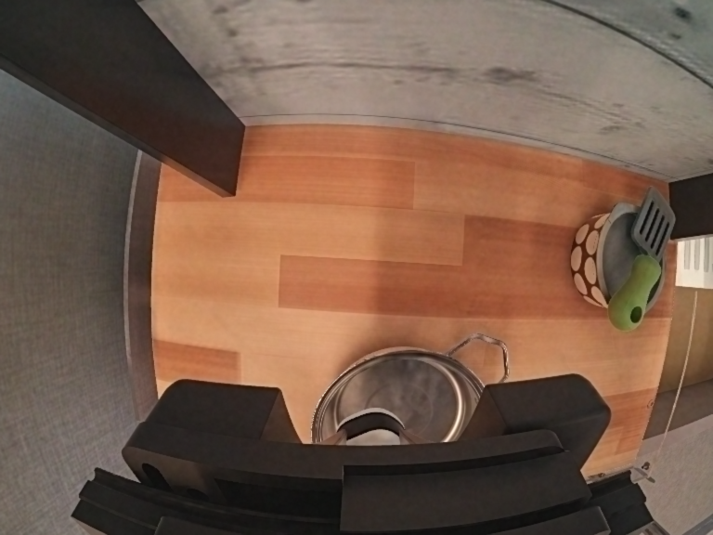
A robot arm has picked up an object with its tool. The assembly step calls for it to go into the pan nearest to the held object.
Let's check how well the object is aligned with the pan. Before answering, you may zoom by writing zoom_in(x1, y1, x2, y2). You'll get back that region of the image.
zoom_in(190, 95, 630, 535)
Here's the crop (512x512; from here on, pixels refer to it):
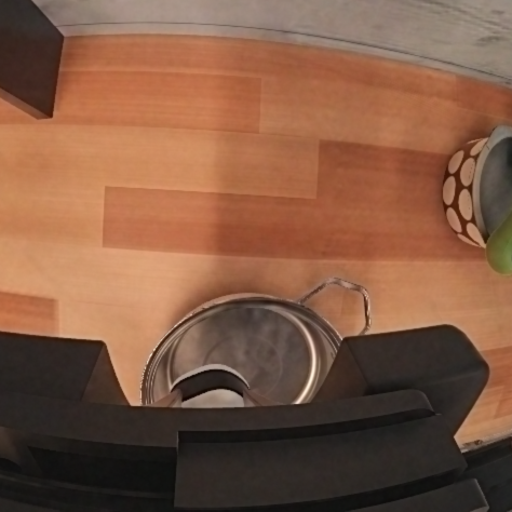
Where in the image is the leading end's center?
(209, 397)
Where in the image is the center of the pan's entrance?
(249, 398)
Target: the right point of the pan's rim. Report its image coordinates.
(351, 377)
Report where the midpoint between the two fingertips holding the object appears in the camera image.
(210, 397)
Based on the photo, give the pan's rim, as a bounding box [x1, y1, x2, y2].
[142, 299, 350, 475]
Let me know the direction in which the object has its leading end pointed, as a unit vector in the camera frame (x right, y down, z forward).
[0.01, 0.02, 1.00]
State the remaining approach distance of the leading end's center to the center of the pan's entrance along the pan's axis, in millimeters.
2.0 mm
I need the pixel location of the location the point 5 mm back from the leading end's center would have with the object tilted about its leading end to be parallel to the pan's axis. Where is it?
(210, 403)
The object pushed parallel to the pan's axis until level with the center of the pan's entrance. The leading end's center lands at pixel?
(209, 395)
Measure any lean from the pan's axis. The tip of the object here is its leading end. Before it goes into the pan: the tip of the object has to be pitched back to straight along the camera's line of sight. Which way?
Toward the lens
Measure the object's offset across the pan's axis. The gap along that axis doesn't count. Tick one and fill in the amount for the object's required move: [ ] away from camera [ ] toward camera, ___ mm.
Away from camera, 5.2 mm
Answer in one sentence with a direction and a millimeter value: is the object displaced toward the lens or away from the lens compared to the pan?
It is displaced 5.2 mm toward the lens.
